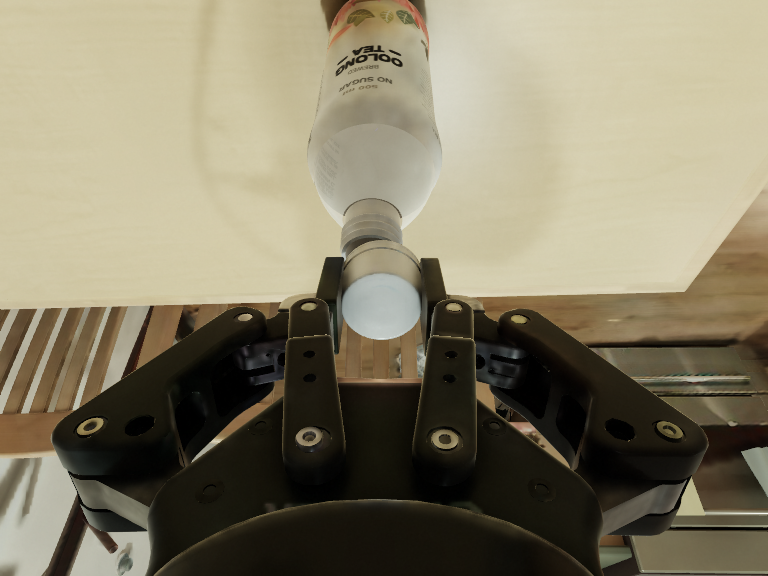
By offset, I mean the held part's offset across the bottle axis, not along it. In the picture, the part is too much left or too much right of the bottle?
Too much right
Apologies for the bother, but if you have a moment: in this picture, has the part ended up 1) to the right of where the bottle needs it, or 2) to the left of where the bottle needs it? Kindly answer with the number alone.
1
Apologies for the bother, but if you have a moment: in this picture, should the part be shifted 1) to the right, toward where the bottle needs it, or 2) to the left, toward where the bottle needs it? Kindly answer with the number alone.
2
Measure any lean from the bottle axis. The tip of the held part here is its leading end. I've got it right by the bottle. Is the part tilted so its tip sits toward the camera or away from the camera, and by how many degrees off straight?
Tip away from the camera, 21°
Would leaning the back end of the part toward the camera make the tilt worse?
Yes
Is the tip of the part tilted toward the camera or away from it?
away
